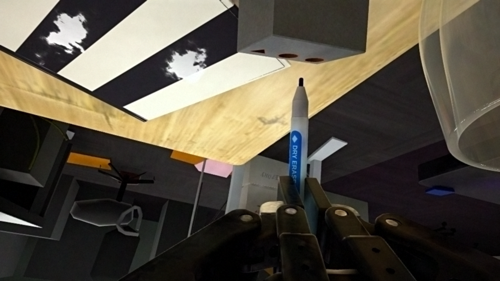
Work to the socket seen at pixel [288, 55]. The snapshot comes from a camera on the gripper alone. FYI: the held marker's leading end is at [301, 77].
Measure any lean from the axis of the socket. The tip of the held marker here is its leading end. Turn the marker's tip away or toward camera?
toward
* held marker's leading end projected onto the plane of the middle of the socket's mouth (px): [302, 56]
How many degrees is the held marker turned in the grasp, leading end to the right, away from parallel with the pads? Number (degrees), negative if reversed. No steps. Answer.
0.4
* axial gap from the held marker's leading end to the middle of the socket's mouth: 11.7 mm
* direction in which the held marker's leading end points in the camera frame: [0.04, -1.00, 0.02]
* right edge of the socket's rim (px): [298, 56]
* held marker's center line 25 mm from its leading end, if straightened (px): [298, 123]
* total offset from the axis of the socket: 7.8 mm
